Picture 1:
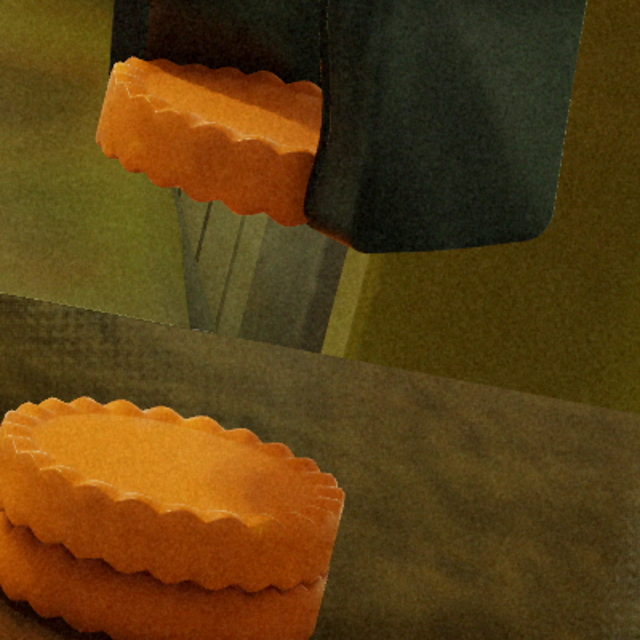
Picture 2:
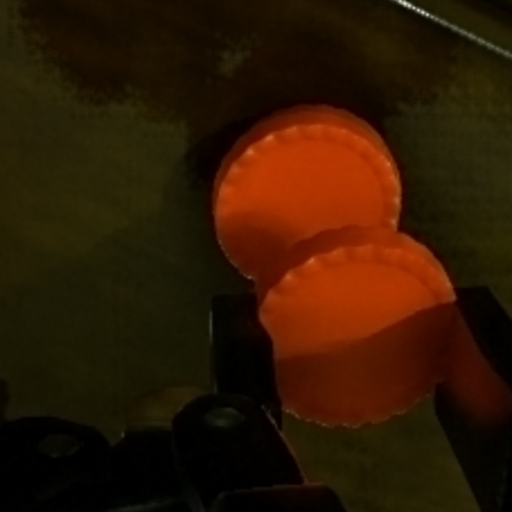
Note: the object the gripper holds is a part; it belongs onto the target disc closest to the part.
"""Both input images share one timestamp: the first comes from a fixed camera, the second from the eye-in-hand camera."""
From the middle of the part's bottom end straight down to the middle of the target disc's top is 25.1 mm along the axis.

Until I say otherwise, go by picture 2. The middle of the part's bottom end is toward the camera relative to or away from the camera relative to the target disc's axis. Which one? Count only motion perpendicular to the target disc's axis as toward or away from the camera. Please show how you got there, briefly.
Picture 2: leading end at (350,317), target disc at (308,213)
Picture 1: leading end at (266,182), target disc at (174,456)
Let g be the gap along the axis, d the offset away from picture 2's camera, and s the offset to the right in picture 2
s ≈ 1.6 mm
In picture 2 it looks 16.9 mm out along the axis: 0.45 g + 0.89 d - 0.01 s = 16.9
In picture 1 it looks 25.8 mm out along the axis: 0.96 g + 0.22 d + 0.17 s = 25.8
Solving: g = 25.2 mm, d = 6.3 mm
Answer: Away

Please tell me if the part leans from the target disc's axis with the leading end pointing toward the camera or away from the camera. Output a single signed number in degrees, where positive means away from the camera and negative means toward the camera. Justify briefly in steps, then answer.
If it were straight, the part would be seen about 33° from end-on
It's seen about 33° from end-on
Its back end leans 33 - 33 = 0°
Answer: 0

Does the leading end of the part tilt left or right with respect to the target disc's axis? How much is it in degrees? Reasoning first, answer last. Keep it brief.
Leading end at (350,317)
10 mm back along its center line: (359,353)
If it were straight, that would be at (360,352)
The difference has a component of 1.1 px left
At about 6.96 px/mm, that's 1.1 / 6.96 = 0.2 mm
Its back end leans asin(0.2 / 10) = 1° that way, so its leading end points right
Answer: 1° right
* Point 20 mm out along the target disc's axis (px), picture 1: (223,245)
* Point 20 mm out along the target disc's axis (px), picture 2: (325,270)
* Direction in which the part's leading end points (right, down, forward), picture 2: [0.00, -0.35, 0.94]
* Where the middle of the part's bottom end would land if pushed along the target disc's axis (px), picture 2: (326,241)
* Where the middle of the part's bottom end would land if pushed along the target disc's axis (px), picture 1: (204,445)

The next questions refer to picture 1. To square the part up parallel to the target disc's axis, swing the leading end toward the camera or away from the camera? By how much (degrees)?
0°
